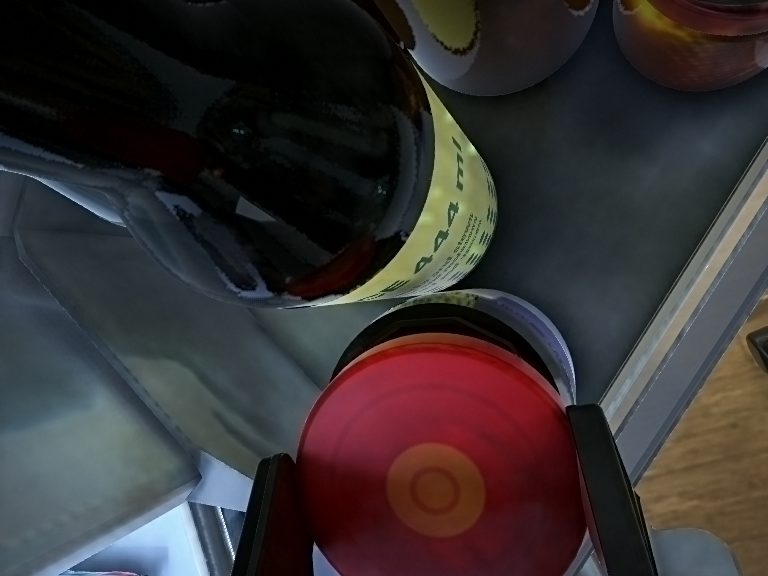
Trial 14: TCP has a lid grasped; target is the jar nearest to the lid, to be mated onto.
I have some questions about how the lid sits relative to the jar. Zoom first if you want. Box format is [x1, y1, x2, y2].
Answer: [240, 156, 660, 576]
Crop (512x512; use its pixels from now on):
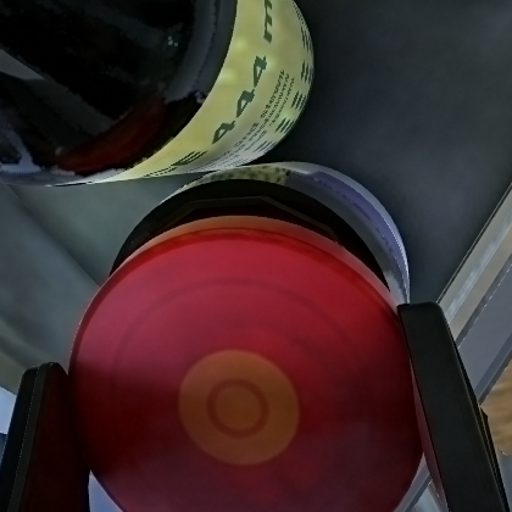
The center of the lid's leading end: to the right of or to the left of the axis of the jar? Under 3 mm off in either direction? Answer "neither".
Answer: right
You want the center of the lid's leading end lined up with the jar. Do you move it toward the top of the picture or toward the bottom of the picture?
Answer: up
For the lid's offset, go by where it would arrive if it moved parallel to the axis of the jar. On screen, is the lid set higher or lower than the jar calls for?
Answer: lower
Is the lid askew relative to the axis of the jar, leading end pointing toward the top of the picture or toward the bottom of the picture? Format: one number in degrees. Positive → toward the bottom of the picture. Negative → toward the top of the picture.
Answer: -8
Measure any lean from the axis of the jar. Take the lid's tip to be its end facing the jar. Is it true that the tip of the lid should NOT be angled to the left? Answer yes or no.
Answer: yes
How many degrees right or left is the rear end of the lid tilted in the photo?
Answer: 5° right.
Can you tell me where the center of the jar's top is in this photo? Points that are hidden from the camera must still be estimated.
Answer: [233, 337]
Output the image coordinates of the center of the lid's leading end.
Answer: [244, 381]
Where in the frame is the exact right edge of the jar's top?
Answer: [381, 348]
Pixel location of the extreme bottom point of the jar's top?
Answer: [233, 479]
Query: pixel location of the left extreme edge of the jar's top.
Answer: [101, 327]
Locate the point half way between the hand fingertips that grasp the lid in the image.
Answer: [233, 337]
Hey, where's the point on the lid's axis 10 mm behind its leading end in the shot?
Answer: [238, 405]
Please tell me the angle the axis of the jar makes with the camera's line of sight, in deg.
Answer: 19
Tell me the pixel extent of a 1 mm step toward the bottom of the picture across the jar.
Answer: 4.9
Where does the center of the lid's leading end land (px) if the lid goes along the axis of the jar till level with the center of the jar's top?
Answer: [254, 366]
